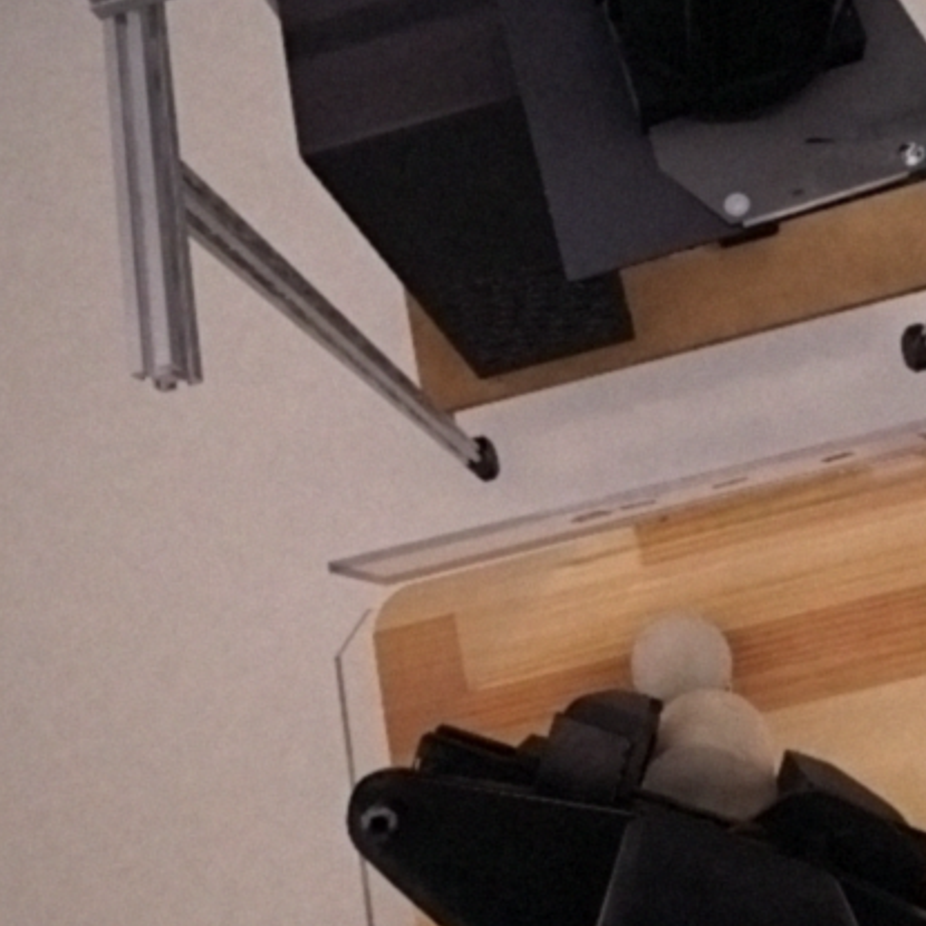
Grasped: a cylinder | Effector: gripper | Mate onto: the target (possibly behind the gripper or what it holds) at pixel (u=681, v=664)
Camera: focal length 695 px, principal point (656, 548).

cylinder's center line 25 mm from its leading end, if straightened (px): (709, 753)
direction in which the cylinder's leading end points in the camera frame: [0.12, -0.17, 0.98]
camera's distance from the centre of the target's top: 19.8 cm
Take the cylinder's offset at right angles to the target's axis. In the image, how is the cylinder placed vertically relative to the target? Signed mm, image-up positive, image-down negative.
-19 mm
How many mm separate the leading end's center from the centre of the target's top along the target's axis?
Unclear from nearly end-on: about 20 to 40 mm. A look from the side would settle it.
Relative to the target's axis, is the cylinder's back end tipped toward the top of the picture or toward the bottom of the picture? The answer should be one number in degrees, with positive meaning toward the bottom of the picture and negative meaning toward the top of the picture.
20
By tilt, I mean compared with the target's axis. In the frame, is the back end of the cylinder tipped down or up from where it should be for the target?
down
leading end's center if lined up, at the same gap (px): (675, 662)
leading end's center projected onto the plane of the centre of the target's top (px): (713, 736)
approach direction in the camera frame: [0.09, 0.19, 0.98]
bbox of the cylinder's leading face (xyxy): [652, 687, 771, 797]
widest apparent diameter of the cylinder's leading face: 120 px
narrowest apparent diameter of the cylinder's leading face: 110 px
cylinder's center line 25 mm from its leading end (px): (707, 796)
